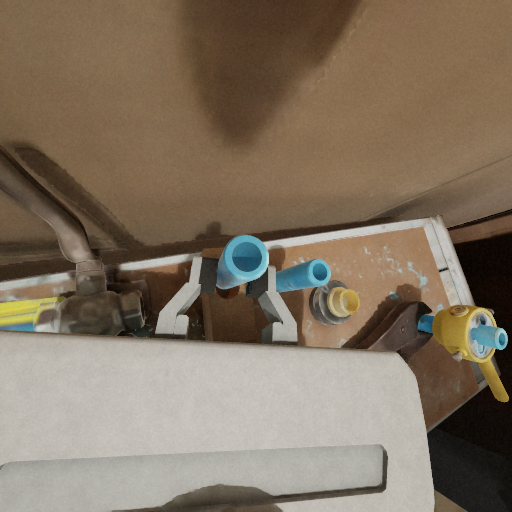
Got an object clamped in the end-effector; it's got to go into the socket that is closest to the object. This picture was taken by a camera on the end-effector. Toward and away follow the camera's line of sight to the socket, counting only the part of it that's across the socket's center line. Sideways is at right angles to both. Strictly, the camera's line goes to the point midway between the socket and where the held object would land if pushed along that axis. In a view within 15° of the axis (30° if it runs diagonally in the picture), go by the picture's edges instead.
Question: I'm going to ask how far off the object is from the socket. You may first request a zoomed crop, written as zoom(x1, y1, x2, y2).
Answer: zoom(180, 230, 280, 330)
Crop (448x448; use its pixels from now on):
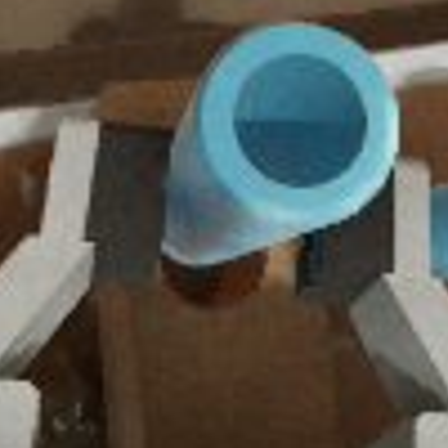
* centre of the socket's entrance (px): [214, 253]
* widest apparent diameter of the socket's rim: 112 px
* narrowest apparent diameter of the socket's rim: 108 px
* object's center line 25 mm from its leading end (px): [215, 197]
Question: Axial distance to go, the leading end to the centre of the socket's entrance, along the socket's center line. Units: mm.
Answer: Hard to tell at this size: probably 0 to 11 mm. A closer look would settle it.
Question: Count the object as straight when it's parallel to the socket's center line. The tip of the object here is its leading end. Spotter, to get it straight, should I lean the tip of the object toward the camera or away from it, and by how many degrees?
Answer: Toward the camera, 8.2°
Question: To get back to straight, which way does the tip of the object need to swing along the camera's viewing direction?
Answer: Toward the camera
